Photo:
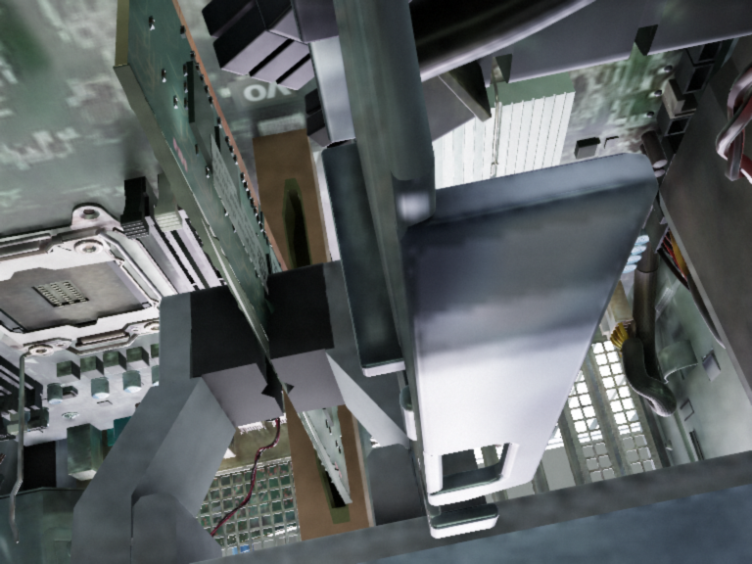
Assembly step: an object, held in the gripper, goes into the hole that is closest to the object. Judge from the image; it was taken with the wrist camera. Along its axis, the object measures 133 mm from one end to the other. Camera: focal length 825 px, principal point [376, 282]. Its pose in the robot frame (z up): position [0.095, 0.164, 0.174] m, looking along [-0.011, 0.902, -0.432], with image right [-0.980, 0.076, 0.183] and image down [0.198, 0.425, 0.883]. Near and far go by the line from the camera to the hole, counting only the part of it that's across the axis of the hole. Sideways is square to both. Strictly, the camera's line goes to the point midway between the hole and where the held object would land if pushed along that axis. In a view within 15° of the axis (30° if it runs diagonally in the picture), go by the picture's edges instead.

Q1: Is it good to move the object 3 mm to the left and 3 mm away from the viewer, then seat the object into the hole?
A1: No. Tilt the object's rear end 8° toward the viewer, pivoting on its leading end. Then make that move, and slide it straight in.

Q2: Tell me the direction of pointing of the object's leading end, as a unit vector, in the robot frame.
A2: [-0.03, 0.99, 0.13]

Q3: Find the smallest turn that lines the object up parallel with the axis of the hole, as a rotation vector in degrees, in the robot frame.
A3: [-7, 0, -2]

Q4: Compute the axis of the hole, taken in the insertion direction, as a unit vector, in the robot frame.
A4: [0.00, 1.00, 0.00]

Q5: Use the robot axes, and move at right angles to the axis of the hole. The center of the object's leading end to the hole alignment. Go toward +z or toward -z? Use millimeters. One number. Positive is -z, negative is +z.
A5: +2
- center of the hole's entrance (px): [325, 440]
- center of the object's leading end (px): [340, 441]
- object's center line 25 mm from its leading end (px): [320, 398]
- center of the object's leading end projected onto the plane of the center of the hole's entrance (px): [342, 446]
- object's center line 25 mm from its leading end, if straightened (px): [326, 411]
